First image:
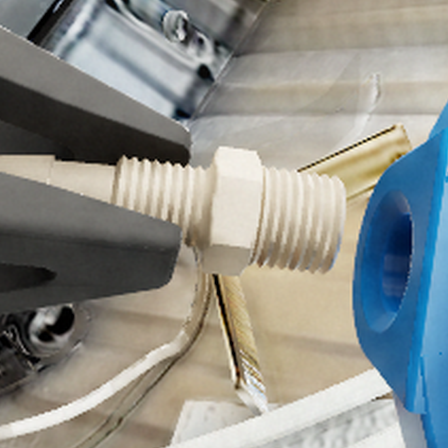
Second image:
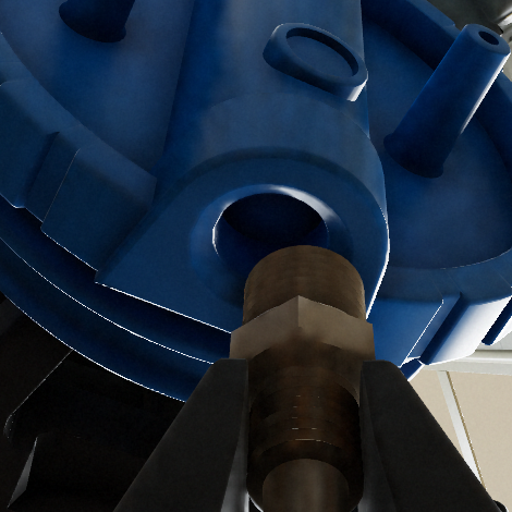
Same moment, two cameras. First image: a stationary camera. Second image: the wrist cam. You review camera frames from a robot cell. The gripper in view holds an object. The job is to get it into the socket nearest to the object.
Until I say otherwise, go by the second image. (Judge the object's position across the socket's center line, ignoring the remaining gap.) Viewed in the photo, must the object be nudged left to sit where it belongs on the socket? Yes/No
Yes
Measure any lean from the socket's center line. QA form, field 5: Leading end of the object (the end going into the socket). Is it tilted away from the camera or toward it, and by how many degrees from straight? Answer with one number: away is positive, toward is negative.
2.6°
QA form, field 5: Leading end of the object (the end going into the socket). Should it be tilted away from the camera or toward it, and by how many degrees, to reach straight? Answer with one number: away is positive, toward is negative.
-2.6°
